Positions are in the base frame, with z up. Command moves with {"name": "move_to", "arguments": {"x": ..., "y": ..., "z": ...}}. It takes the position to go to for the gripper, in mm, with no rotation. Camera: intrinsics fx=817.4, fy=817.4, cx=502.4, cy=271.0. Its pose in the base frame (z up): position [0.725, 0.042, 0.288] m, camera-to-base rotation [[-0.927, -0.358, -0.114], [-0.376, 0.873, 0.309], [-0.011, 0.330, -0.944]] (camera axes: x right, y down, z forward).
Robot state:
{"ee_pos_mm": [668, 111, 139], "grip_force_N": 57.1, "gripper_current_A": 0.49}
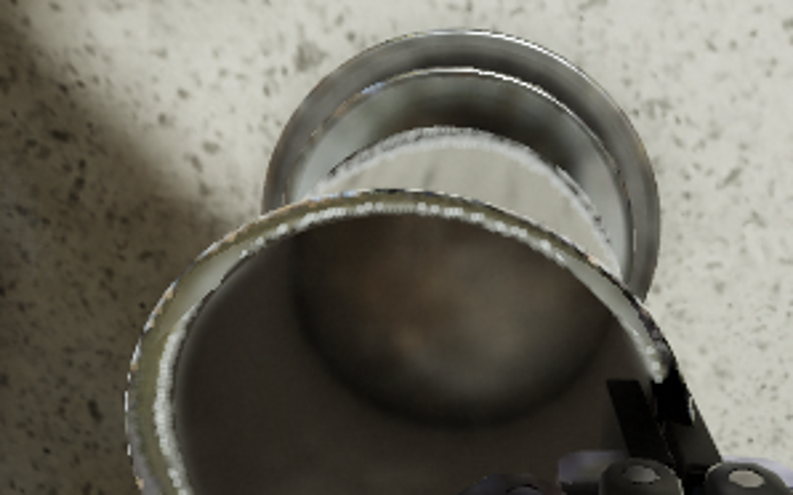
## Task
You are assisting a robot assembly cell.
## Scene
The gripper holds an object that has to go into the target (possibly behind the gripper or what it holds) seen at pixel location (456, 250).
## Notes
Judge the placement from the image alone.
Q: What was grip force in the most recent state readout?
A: 57.1 N

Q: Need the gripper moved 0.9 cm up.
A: {"name": "move_to", "arguments": {"x": 668, "y": 111, "z": 148}}

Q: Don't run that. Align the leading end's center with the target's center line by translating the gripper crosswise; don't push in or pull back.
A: {"name": "move_to", "arguments": {"x": 669, "y": 112, "z": 139}}
